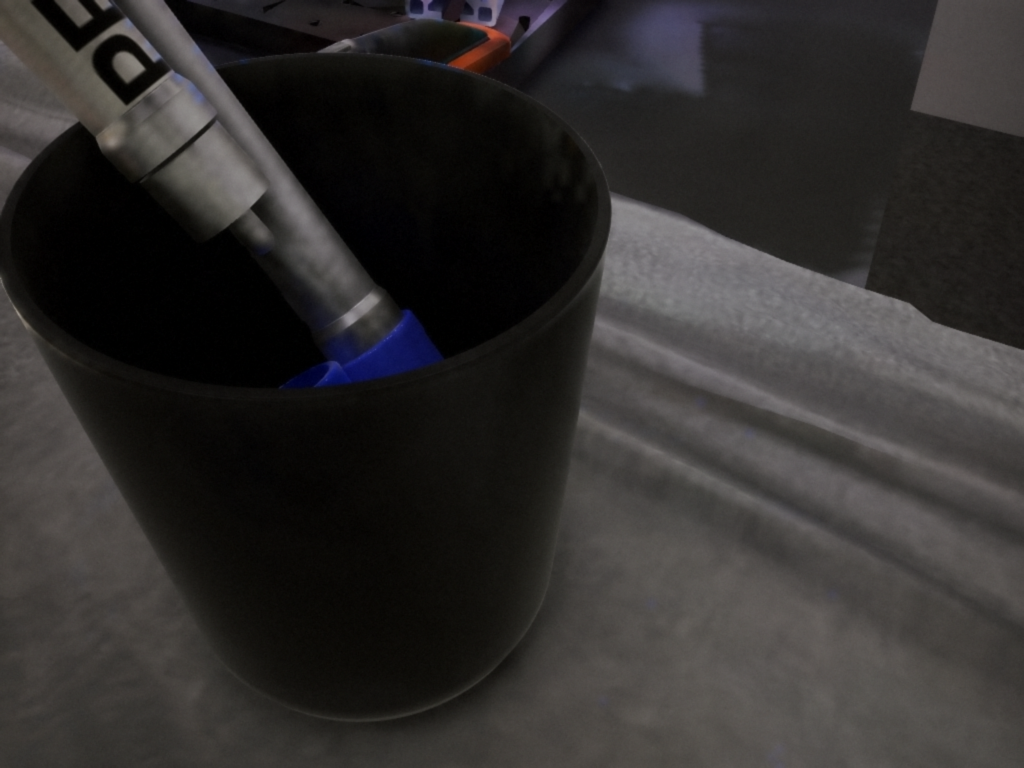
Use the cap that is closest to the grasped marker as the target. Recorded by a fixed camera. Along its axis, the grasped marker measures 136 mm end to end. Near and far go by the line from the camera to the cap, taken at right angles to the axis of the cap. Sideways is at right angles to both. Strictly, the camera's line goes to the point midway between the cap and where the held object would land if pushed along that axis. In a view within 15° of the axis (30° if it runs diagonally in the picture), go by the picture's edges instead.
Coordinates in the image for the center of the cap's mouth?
(289, 392)
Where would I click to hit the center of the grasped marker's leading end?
(269, 251)
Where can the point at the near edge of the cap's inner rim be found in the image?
(294, 401)
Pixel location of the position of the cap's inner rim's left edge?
(249, 420)
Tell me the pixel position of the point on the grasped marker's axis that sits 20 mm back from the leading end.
(168, 140)
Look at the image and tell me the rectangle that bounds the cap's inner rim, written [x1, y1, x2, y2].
[249, 364, 328, 421]
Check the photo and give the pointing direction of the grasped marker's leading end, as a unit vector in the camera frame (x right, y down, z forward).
[0.55, 0.68, 0.48]
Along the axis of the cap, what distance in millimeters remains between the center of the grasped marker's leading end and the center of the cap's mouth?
20.3 mm
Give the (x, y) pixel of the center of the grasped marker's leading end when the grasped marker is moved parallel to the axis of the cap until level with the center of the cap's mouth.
(347, 361)
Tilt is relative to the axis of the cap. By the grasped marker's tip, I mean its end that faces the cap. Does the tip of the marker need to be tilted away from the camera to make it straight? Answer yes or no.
no
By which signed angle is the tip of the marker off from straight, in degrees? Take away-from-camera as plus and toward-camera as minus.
+8°
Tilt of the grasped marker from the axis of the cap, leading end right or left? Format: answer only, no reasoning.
Right
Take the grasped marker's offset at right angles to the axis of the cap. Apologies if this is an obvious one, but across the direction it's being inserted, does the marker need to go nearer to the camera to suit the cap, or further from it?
further
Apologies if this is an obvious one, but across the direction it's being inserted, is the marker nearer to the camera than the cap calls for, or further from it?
nearer
